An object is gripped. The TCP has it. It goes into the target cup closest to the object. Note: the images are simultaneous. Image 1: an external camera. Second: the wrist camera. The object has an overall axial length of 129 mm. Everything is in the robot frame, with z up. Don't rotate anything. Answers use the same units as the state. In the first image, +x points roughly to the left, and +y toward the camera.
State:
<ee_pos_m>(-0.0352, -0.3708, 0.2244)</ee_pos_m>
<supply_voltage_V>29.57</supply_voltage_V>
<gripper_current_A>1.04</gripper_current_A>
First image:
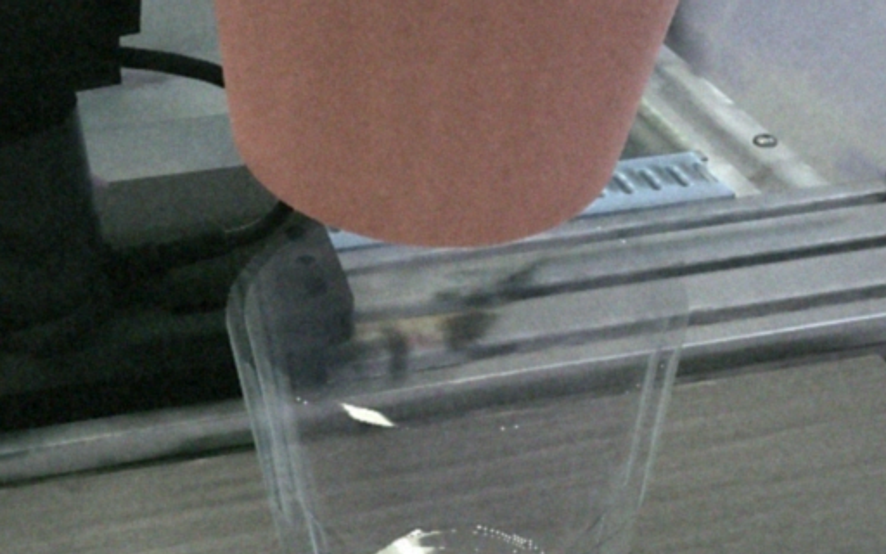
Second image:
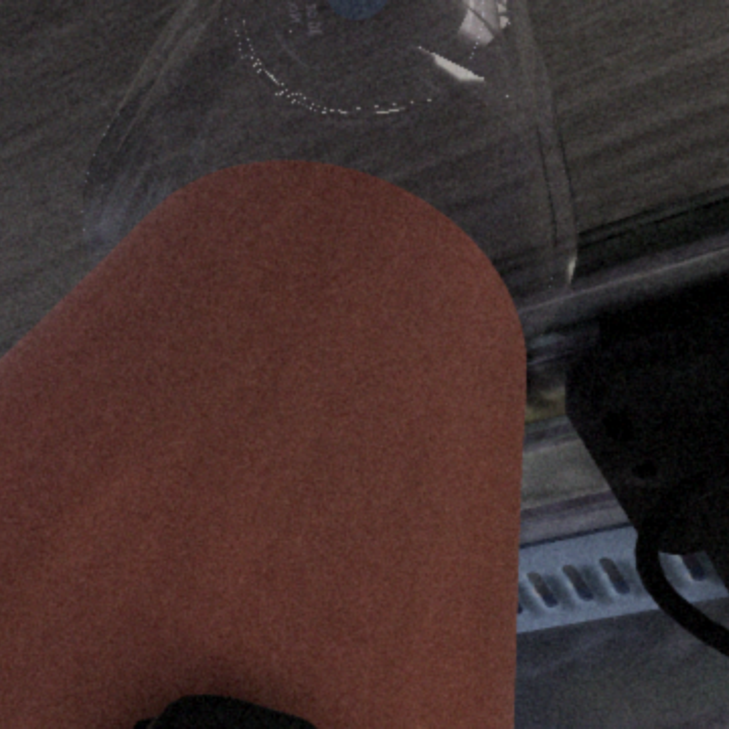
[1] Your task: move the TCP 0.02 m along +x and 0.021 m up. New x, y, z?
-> (-0.0152, -0.3708, 0.2454)
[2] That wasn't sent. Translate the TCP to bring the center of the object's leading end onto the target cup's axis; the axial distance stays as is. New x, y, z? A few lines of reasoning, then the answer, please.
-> Now at (-0.0352, -0.3708, 0.2244)
Move by (-0.0054, -0.0094, 0.0000)
x: -0.0352 - 0.0054 = -0.0406
y: -0.3708 - 0.0094 = -0.3802
z: 0.2244 + 0.0000 = 0.2244
Answer: (-0.0406, -0.3802, 0.2244)
